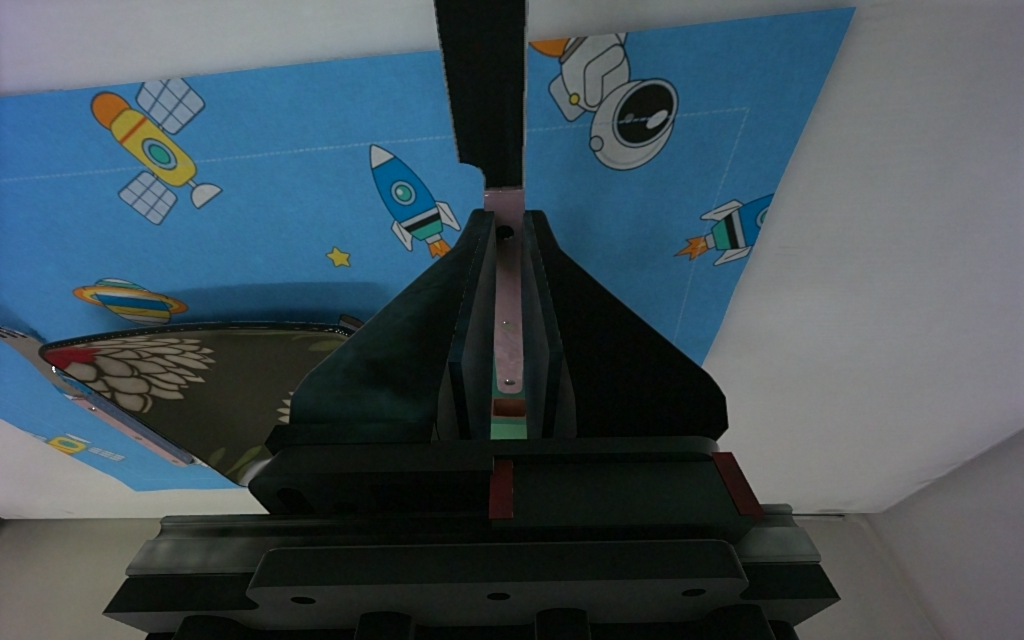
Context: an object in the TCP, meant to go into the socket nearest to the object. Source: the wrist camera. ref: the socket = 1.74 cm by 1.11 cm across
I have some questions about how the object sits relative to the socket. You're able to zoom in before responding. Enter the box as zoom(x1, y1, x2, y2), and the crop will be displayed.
zoom(460, 320, 560, 420)
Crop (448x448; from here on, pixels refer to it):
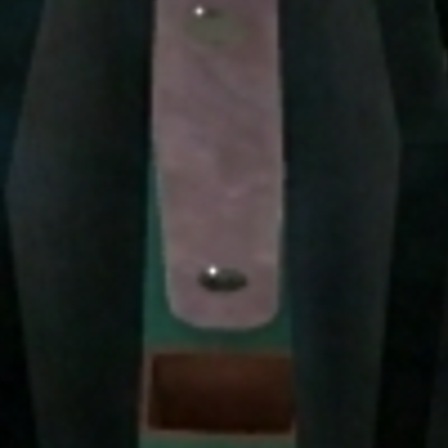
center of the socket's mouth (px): [221, 392]
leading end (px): [225, 306]
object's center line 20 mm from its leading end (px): [222, 218]
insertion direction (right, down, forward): [0.02, 0.73, 0.68]
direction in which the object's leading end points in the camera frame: [0.01, 0.63, 0.78]
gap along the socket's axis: 10 mm
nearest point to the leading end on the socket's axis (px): [219, 344]
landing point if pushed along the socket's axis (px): [227, 355]

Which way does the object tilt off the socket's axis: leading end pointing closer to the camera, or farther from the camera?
farther

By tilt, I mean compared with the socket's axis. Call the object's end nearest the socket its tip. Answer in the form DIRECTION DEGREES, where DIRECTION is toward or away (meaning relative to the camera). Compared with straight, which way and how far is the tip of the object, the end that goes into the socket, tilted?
away 8

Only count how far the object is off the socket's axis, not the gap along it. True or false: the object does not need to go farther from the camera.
True

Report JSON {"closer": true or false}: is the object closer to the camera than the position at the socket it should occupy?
{"closer": false}

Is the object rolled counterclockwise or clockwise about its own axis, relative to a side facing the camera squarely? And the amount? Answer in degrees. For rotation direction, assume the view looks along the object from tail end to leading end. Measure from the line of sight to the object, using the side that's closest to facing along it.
4 degrees clockwise

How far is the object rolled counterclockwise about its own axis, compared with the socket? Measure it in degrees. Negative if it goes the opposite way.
1
